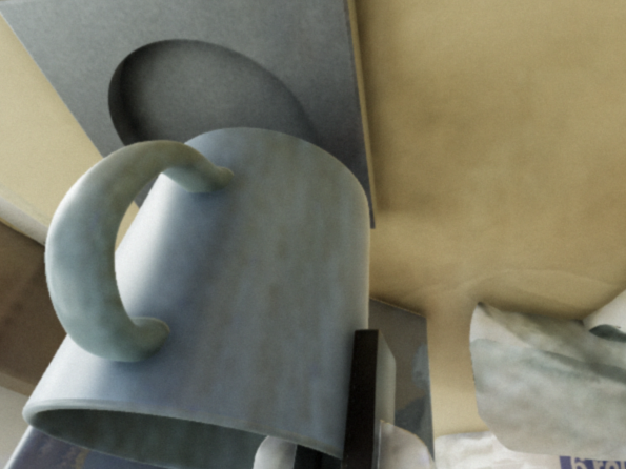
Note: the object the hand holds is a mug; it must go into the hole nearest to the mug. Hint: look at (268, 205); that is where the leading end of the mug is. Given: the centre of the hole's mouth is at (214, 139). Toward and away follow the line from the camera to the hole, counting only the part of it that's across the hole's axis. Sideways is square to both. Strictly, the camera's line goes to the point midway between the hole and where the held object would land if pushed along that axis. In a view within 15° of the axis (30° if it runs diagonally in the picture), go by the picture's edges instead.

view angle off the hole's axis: 45°
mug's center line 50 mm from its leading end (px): (237, 324)
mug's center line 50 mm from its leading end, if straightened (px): (232, 321)
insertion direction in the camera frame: [0.14, -0.78, 0.61]
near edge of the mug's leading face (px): (303, 137)
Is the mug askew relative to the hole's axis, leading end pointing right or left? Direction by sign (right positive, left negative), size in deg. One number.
-2
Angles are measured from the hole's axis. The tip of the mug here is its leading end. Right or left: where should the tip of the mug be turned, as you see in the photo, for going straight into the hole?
right
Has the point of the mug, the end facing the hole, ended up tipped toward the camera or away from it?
Toward the camera
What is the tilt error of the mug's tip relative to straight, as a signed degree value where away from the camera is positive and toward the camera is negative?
-2°
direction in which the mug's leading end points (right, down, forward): [0.12, -0.81, 0.58]
